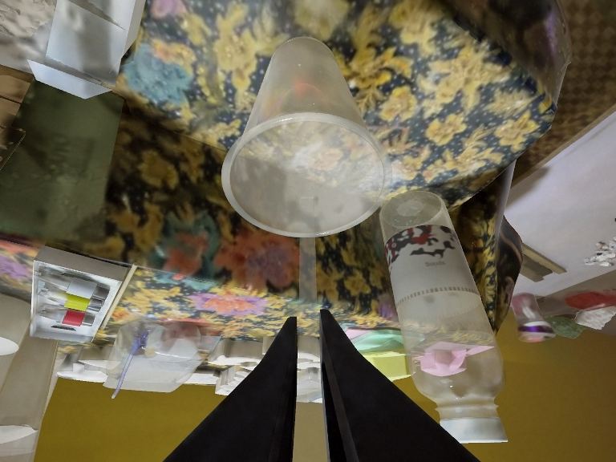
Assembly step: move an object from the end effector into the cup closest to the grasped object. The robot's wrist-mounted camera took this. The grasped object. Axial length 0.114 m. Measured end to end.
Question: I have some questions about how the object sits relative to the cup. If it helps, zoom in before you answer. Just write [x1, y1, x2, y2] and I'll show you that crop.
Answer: [200, 50, 450, 300]
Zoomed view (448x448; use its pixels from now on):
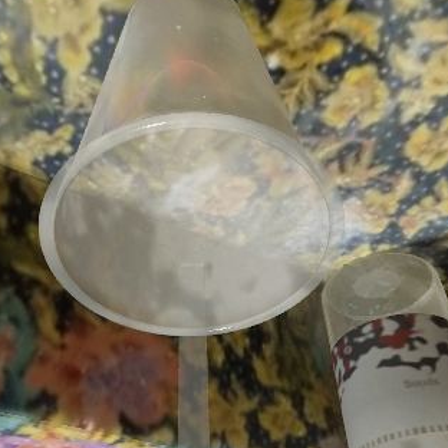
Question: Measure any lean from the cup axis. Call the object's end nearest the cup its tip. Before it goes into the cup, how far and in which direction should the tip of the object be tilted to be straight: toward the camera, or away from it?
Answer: 5° away from the camera
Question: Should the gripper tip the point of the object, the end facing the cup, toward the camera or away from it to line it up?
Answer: Away from it
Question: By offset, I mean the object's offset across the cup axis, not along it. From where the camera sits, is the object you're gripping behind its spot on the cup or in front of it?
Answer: Behind
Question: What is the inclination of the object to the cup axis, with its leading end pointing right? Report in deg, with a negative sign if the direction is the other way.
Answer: 1
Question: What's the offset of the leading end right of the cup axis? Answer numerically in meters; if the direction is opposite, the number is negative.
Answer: -0.0003
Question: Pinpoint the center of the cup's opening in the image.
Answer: (192, 251)
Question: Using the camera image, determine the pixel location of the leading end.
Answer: (191, 263)
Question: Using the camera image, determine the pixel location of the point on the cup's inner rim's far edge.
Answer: (195, 331)
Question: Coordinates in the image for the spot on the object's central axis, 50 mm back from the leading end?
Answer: (194, 435)
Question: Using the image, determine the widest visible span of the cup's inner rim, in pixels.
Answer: 278 px
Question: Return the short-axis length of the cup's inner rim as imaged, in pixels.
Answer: 200 px
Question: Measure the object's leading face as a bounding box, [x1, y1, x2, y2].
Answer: [179, 261, 204, 265]
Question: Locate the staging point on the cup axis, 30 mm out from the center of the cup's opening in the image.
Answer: (195, 339)
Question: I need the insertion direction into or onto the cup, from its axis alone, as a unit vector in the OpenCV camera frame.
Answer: [-0.03, -0.80, 0.60]
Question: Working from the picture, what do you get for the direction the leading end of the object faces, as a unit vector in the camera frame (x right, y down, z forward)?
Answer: [-0.01, -0.85, 0.52]
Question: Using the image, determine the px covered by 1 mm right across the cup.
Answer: 3.6
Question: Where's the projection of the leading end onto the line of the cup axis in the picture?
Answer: (192, 255)
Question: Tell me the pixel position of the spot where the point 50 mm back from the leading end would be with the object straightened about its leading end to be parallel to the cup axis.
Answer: (197, 427)
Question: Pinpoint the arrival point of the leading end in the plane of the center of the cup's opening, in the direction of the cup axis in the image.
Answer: (191, 258)
